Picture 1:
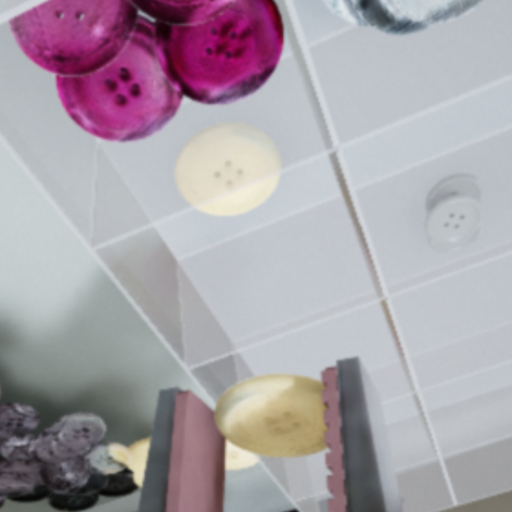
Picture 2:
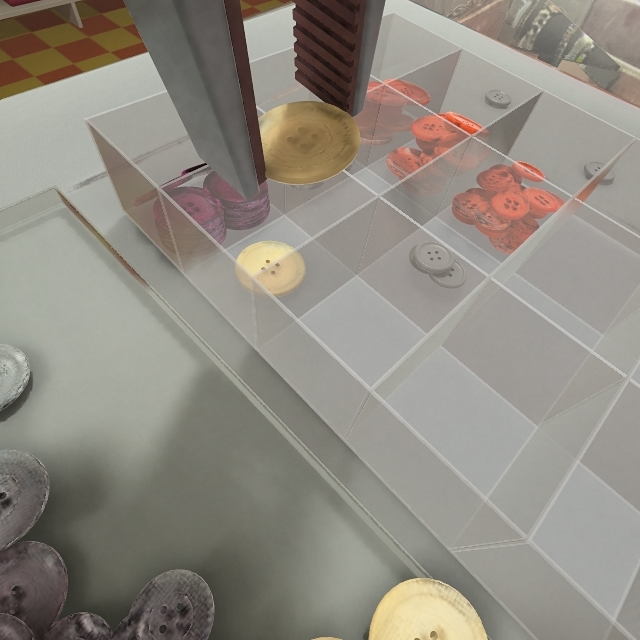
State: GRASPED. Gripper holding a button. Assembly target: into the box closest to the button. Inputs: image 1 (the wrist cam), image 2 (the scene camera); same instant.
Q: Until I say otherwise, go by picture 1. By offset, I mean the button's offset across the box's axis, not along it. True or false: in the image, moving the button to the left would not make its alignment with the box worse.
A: True
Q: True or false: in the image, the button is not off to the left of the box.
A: True
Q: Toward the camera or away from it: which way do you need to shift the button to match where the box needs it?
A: Toward
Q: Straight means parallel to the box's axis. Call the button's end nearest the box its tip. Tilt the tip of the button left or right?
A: Left
